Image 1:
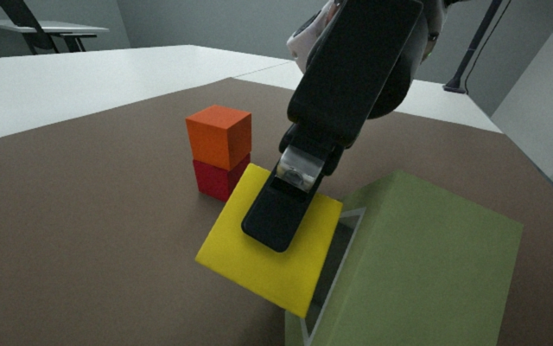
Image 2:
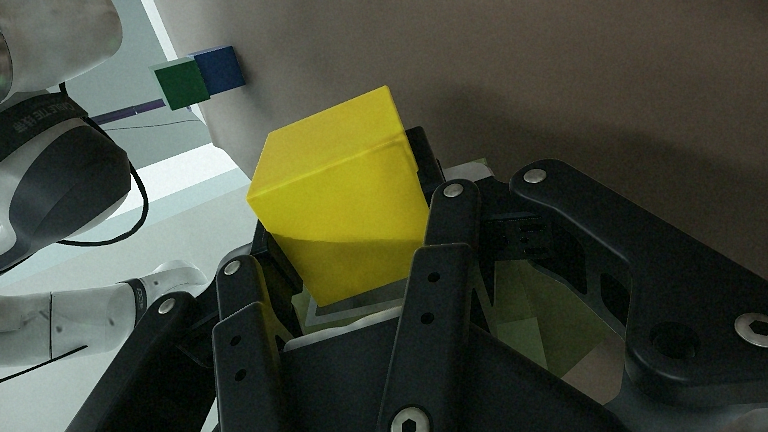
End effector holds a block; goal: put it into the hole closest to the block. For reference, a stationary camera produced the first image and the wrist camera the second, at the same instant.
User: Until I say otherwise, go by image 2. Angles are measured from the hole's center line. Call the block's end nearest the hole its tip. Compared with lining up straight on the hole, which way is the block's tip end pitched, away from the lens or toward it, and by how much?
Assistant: Toward the lens, 3°

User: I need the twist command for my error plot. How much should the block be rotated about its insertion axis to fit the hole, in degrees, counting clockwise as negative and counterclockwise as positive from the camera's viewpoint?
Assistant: -9°

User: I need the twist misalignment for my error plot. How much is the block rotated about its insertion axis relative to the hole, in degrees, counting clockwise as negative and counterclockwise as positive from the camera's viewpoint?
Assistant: 9°

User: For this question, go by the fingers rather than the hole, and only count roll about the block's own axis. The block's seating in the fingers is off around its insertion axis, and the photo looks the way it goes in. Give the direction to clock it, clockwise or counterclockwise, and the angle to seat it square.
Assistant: clockwise, 2°

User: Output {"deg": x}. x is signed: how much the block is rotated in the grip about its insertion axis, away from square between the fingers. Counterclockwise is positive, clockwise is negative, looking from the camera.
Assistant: {"deg": 2}
